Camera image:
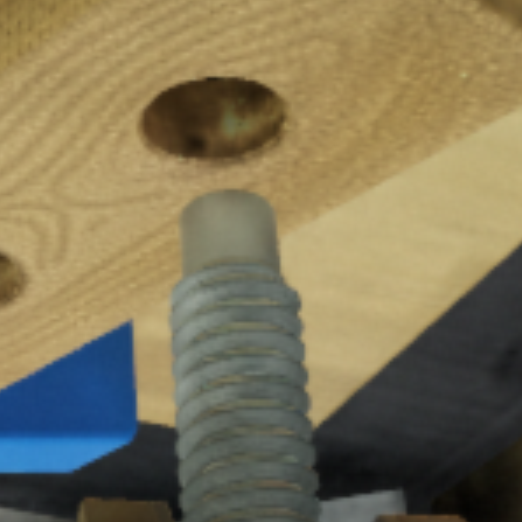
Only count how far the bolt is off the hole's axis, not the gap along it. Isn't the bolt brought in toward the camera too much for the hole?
Yes
